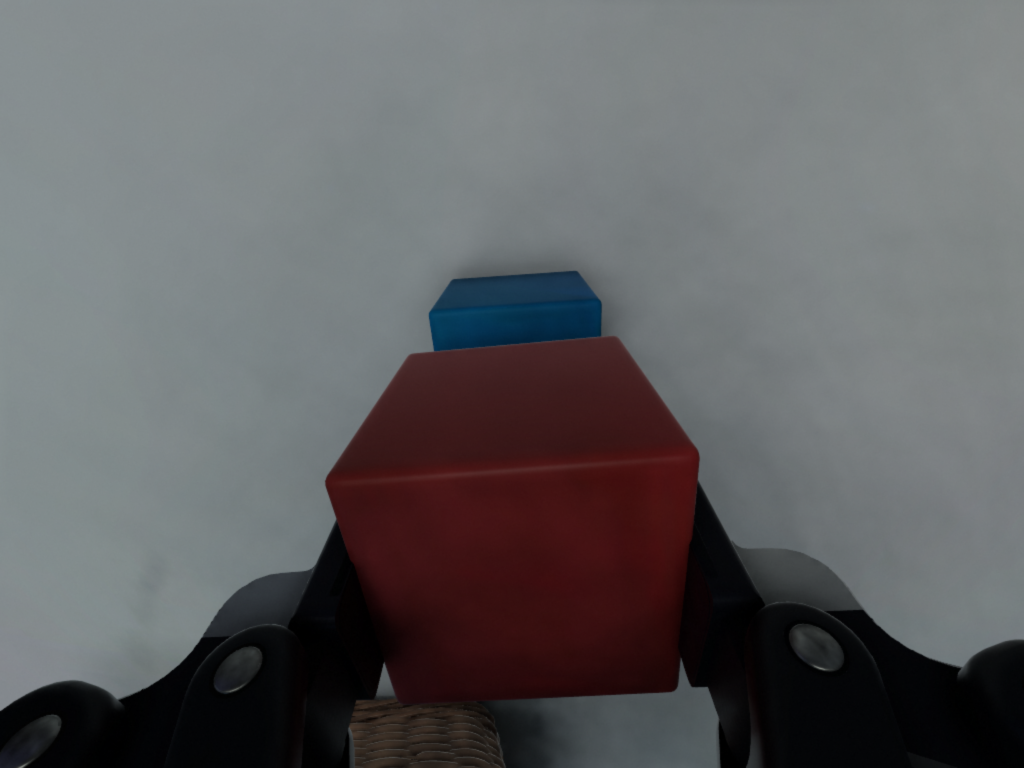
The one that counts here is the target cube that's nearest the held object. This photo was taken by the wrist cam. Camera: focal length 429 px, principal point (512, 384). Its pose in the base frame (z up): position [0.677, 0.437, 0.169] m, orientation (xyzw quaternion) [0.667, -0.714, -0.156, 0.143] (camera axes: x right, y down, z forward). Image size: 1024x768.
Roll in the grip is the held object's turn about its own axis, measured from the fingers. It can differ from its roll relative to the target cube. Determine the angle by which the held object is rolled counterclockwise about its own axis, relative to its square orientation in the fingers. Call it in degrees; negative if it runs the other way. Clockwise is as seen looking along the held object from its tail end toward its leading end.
1
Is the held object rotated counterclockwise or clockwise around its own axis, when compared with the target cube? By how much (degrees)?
counterclockwise, 2°
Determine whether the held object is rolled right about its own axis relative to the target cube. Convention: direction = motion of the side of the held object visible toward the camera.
no
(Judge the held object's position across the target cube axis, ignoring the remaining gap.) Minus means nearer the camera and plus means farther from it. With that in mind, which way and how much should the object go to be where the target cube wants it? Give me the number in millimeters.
-2 mm
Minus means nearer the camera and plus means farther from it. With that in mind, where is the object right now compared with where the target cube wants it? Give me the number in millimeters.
+2 mm
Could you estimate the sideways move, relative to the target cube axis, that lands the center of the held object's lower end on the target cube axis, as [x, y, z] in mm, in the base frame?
[2.3, -0.1, 0.0]
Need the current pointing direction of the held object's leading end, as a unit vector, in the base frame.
[-0.01, -0.01, -1.00]
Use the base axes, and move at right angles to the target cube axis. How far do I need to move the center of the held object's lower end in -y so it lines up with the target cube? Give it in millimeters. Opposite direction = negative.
0
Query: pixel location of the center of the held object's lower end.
(521, 434)
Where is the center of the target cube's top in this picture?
(519, 385)
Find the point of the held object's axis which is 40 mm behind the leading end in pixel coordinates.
(522, 555)
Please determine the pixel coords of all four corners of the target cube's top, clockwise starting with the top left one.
(426, 311), (603, 299), (600, 449), (449, 457)
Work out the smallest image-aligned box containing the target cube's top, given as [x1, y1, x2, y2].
[426, 299, 603, 457]
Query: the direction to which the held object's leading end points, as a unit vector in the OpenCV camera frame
[0.01, -0.41, 0.91]
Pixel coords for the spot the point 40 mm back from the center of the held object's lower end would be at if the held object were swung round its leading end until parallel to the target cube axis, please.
(524, 556)
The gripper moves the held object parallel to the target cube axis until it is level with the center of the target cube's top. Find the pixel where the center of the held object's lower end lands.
(519, 392)
